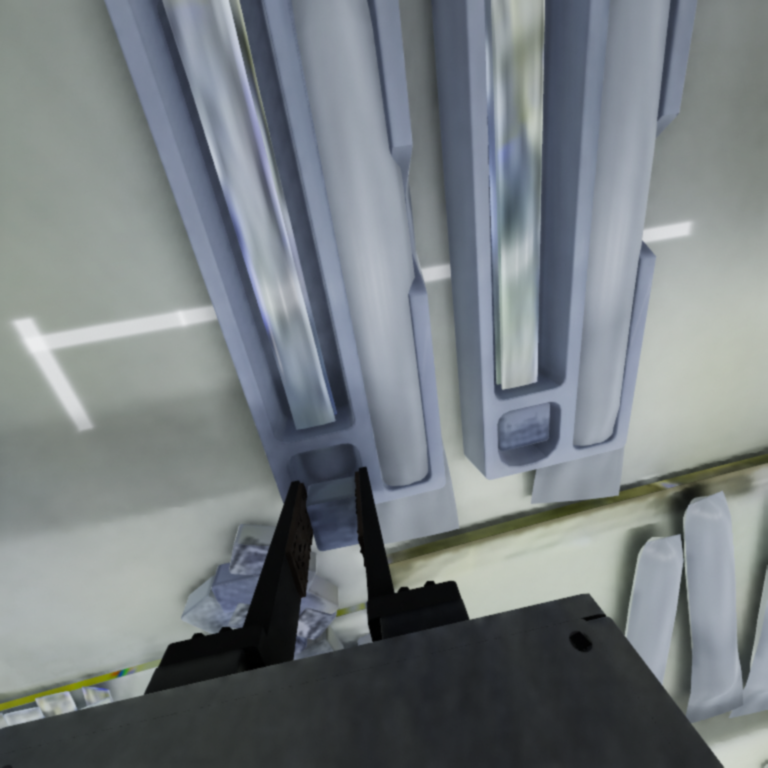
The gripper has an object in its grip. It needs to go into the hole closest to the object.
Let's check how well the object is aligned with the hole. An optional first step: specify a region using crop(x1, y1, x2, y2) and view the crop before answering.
crop(250, 400, 420, 570)
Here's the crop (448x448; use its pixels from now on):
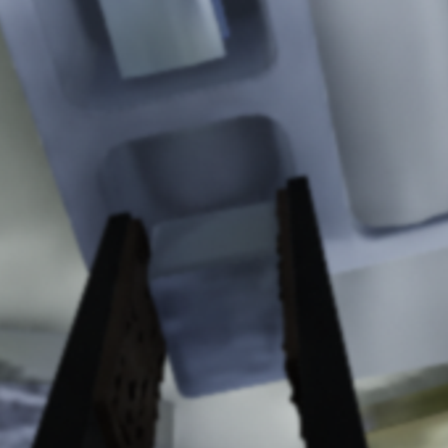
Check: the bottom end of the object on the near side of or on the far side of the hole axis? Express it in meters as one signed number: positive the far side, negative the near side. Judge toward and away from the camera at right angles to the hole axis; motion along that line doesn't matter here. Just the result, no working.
0.0150
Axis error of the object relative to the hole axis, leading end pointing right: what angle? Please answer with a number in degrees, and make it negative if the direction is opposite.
3.0
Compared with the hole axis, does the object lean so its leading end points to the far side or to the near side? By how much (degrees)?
0.5° to the far side
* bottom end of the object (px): (233, 267)
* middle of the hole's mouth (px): (205, 202)
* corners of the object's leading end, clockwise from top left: (150, 219), (285, 193), (310, 312), (184, 337)
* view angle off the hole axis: 37.5°
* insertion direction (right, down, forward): [-0.16, -0.38, 0.91]
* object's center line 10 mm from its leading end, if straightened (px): (235, 302)
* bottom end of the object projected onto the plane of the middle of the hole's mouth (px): (233, 258)
